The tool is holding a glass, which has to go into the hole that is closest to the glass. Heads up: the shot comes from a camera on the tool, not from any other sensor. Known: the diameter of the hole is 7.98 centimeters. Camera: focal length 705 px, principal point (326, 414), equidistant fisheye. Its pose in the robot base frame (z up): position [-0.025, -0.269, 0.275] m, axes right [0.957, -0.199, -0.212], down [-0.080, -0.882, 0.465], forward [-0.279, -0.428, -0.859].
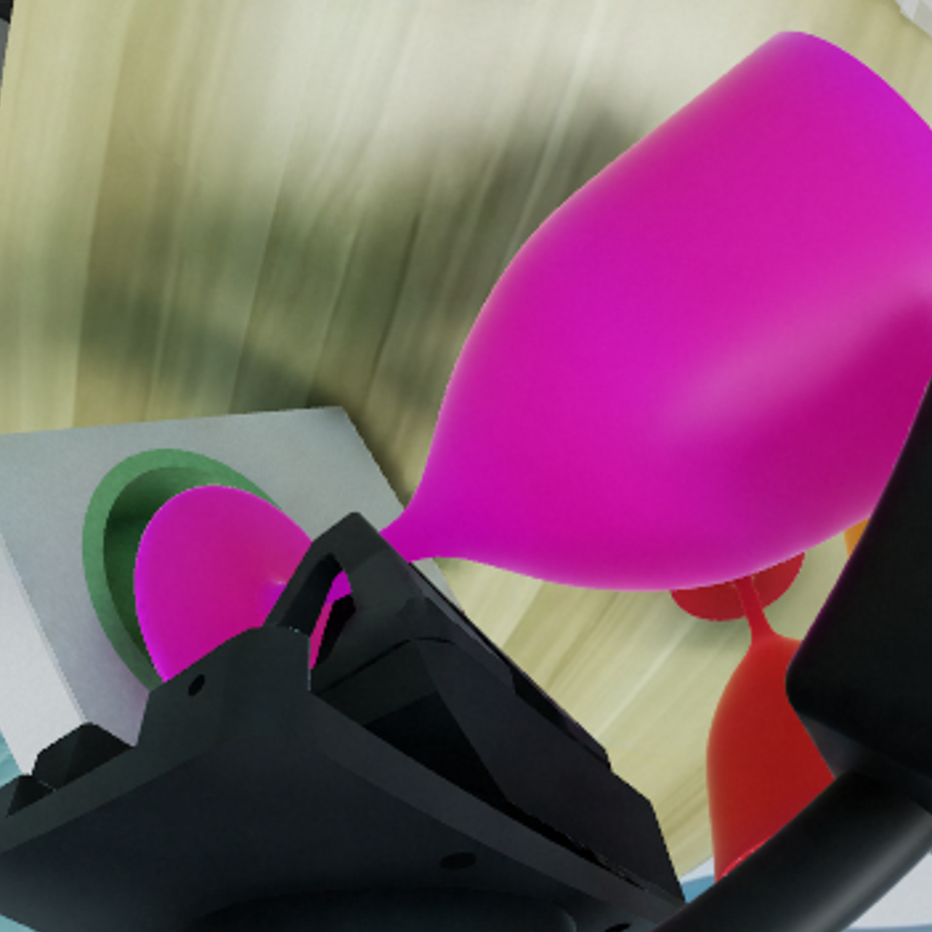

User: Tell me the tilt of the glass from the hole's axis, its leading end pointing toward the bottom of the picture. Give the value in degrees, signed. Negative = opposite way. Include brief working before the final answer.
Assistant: Leading end at (257, 619)
50 mm back along its center line: (409, 538)
If it were straight, that would be at (403, 528)
The difference has a component of 12.2 px toward the bottom of the picture
At about 4.56 px/mm, that's 12.2 / 4.56 = 2.7 mm
Its back end leans asin(2.7 / 50) = 3° that way, so its leading end points toward the top of the picture
Answer: -3
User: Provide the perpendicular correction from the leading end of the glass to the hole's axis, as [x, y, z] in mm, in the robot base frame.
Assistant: [-3.2, 4.8, -19.6]
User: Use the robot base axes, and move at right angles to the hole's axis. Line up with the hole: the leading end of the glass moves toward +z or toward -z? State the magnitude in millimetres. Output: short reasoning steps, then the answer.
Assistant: Move toward the bottom of the picture ≈ -13.0 mm, along [0.51, -0.77, 0.39]
Move further from the camera ≈ 15.7 mm, along [0.22, -0.33, -0.92]
z: -13.0 × 0.39 + 15.7 × -0.92 = -19.5 mm
Answer: 19.5 mm -z
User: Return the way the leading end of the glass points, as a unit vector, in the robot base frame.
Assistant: [-0.86, -0.51, -0.02]
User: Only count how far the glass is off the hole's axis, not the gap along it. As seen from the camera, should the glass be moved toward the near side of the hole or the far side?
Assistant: far
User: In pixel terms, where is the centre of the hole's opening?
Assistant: (223, 583)
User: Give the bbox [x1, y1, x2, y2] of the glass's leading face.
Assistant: [132, 488, 357, 762]
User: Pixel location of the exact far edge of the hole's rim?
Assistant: (293, 542)
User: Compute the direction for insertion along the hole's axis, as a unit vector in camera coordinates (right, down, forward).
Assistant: [-0.69, 0.55, 0.47]
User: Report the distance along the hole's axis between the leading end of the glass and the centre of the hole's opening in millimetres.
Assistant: 17.7 mm
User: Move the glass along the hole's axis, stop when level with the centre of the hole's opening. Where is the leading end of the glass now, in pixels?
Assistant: (216, 643)
